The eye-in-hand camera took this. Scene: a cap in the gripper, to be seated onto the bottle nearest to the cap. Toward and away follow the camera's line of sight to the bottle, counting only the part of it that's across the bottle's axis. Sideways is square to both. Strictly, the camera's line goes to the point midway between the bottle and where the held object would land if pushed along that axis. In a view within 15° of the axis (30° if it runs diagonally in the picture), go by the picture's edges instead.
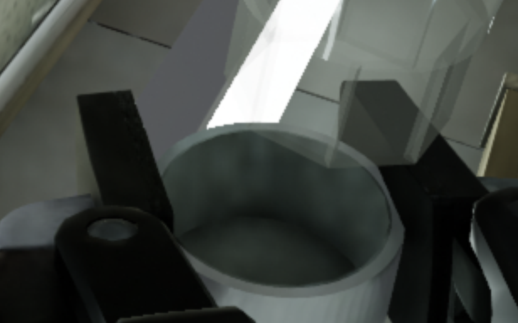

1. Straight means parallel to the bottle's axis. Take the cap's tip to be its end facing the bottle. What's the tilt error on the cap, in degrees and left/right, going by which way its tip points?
5° left
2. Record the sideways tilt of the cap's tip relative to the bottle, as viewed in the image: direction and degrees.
Left, 5°
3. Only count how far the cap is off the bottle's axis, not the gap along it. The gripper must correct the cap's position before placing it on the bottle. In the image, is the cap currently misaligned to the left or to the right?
To the left
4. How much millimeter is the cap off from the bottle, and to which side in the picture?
3.6 mm to the left
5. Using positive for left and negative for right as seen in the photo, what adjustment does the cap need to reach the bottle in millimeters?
-3.6 mm
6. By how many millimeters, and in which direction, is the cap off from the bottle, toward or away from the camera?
4.3 mm toward the camera
